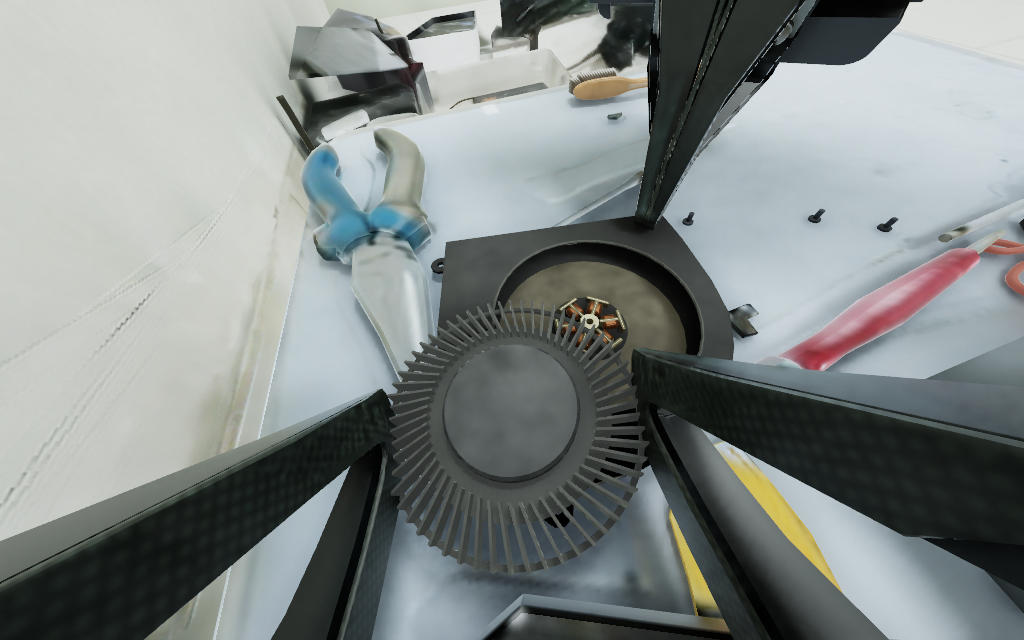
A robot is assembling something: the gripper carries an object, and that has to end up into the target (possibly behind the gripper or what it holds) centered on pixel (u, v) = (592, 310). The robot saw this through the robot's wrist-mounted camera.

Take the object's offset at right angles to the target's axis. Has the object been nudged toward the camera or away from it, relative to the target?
Toward it
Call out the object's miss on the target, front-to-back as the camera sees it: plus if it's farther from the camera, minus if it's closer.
-35.0 mm
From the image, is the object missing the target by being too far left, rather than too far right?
Yes
